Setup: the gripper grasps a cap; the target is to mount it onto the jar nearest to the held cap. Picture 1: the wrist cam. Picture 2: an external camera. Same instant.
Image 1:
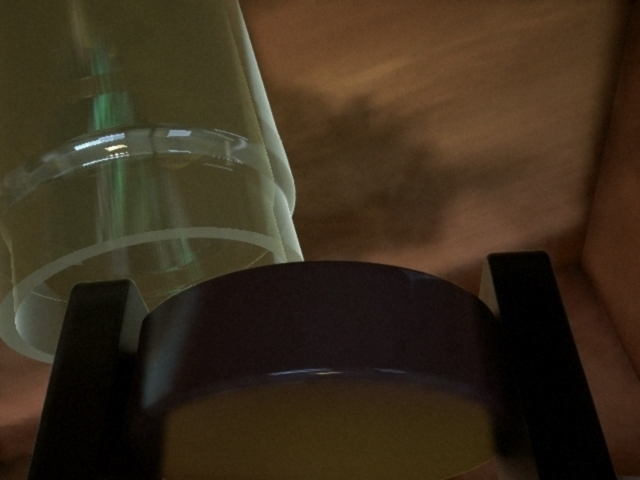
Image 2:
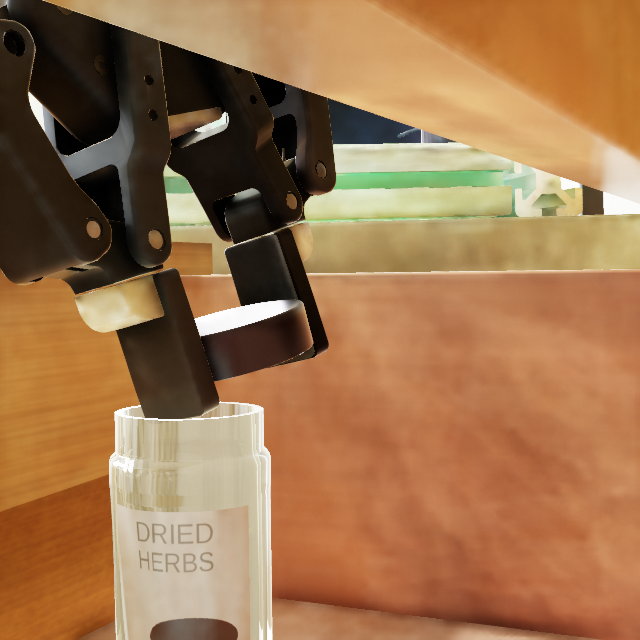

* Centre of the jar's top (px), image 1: (161, 309)
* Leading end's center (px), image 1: (317, 354)
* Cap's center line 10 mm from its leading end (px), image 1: (320, 434)
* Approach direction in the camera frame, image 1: [-0.25, -0.85, 0.46]
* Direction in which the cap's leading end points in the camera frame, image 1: [-0.04, -0.83, 0.56]
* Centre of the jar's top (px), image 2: (189, 409)
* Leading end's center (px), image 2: (235, 362)
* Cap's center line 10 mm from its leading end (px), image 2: (226, 327)
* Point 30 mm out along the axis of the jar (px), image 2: (185, 294)
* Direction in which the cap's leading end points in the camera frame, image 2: [0.23, 0.96, 0.15]
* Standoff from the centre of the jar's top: 10.9 mm
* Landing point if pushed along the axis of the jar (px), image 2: (236, 402)
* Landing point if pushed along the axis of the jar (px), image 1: (296, 276)
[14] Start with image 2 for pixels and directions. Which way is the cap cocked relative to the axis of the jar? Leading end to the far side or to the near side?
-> Far side
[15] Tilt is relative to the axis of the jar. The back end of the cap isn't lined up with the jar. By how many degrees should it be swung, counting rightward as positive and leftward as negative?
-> +13°
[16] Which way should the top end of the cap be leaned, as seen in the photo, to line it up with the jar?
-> Right
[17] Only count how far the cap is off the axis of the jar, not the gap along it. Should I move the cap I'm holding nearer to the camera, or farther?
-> I should move it nearer.
